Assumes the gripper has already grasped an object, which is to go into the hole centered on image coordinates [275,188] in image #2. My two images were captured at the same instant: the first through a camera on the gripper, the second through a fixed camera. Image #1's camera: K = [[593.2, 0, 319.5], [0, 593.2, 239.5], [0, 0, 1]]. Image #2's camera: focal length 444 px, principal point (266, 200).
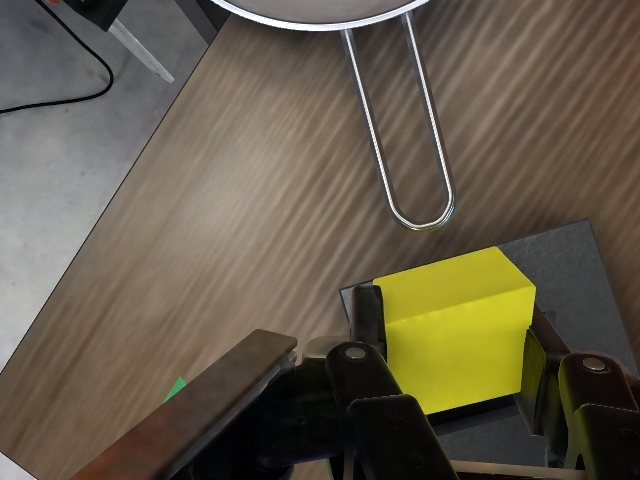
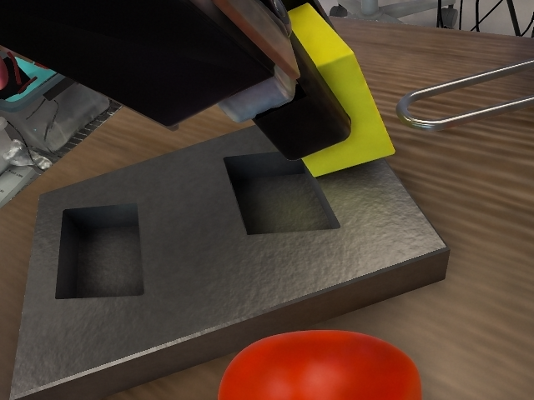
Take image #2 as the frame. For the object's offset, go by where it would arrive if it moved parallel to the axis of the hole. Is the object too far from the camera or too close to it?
Too far from the camera, by 17.4 mm.

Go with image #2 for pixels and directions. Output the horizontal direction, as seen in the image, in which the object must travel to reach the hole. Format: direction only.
left

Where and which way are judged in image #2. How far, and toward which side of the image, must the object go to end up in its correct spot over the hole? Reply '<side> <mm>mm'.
left 23.2mm

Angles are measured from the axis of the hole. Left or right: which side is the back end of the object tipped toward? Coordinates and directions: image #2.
Left
